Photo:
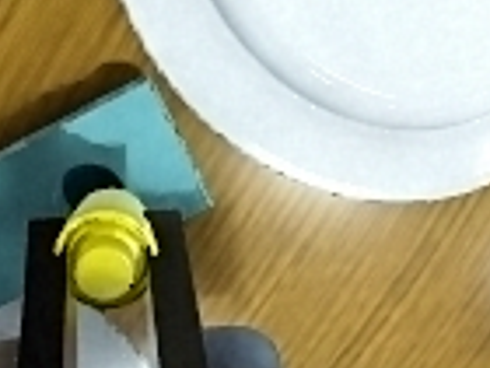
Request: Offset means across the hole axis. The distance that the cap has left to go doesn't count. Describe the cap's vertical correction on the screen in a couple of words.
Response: Move it down
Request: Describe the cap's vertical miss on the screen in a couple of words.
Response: Too far up
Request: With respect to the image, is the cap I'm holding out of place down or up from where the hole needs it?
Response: up
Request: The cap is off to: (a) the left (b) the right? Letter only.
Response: b
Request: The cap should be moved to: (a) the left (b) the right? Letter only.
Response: a
